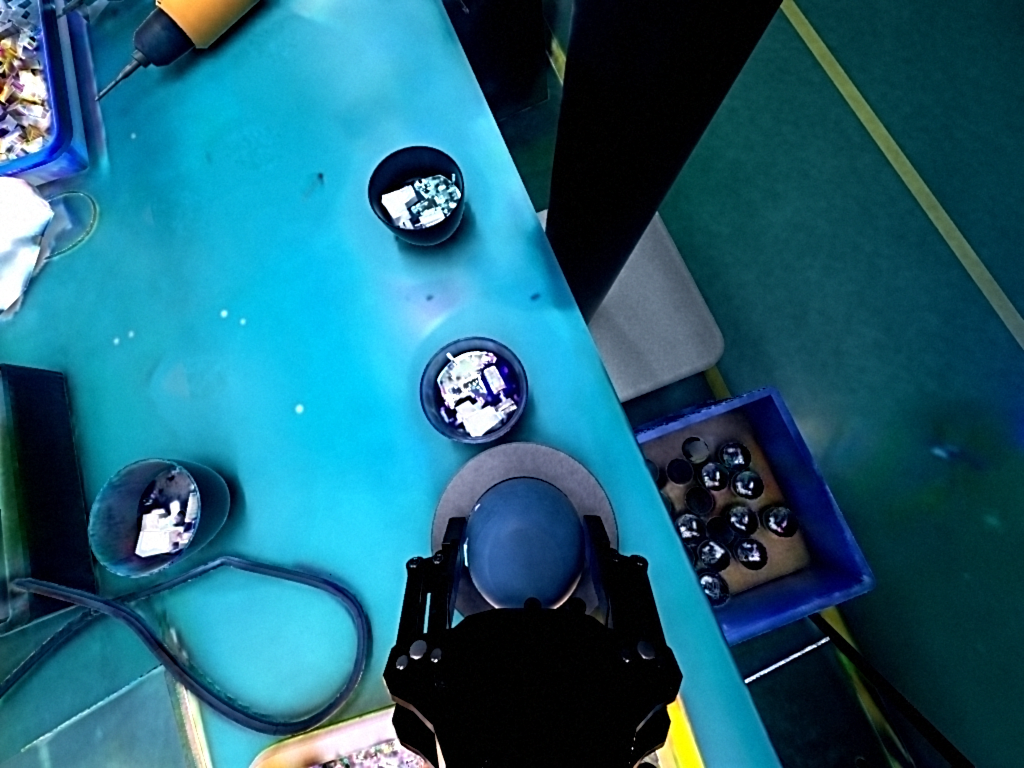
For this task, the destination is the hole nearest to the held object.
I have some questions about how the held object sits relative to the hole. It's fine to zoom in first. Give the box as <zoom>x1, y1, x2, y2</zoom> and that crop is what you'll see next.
<zoom>340, 420, 610, 690</zoom>
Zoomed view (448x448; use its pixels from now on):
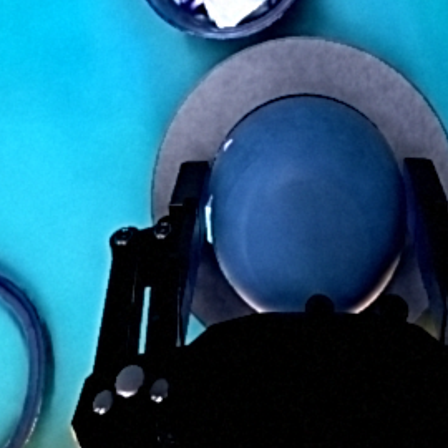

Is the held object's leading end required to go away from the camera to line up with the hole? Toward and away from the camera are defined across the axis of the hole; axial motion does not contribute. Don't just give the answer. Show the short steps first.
Leading end at [305, 195], hole at [305, 195]
Gap along the axis ≈ 4.5 mm
Pushed straight in, it lands at [305, 191]
Its miss has a component of 3.6 px towards the camera
Scale that way ≈ 3.27 px/mm
Offset = 3.6 / 3.27 = 1.1 mm
=> Yes

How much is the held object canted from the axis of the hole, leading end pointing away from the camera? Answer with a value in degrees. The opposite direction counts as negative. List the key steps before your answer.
Leading end at [305, 195]
30 mm back along its center line: [309, 237]
If it were straight, that would be at [307, 228]
The difference has a component of 9.0 px away from the camera
At about 4.1 px/mm, that's 9.0 / 4.1 = 2.2 mm
Its back end leans asin(2.2 / 30) = 4° that way, so its leading end points towards the camera
=> -4
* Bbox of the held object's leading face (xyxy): [208, 95, 403, 299]
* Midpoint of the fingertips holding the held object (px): [305, 179]
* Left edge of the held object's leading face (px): [208, 198]
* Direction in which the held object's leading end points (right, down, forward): [0.01, 0.10, 0.99]
